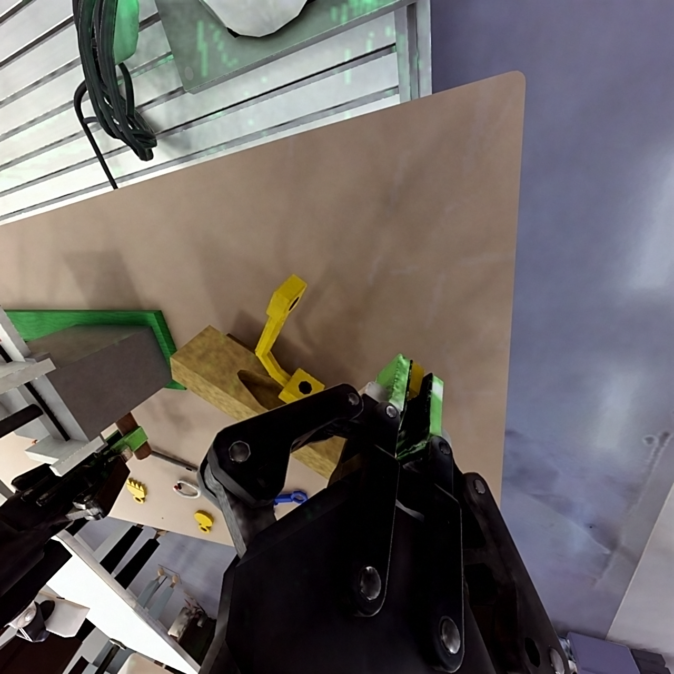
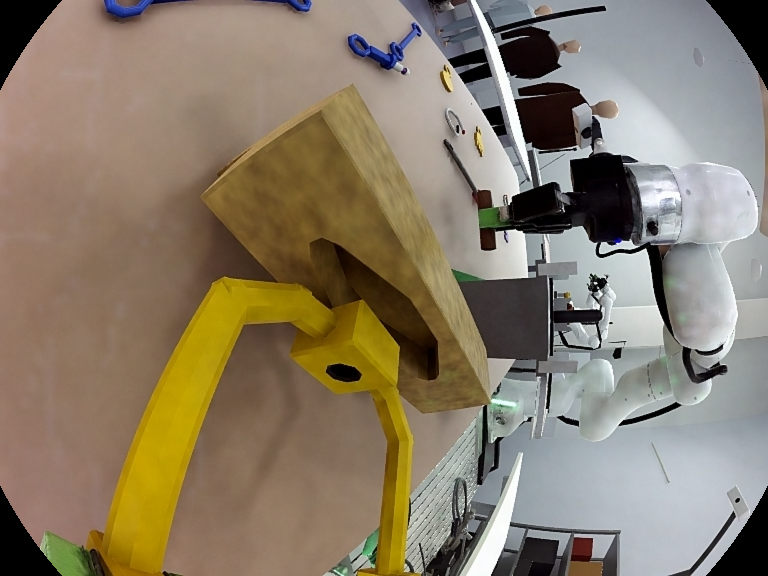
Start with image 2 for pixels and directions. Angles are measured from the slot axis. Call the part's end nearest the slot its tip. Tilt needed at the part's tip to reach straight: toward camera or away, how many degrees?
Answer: Toward, 4°
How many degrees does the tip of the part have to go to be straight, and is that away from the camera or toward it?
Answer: 4°, toward the camera
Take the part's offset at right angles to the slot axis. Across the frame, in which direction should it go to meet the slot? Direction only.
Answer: right
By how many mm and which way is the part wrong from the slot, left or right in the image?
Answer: 12.5 mm left
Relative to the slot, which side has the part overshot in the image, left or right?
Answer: Left
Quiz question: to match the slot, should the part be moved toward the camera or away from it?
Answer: Away from it
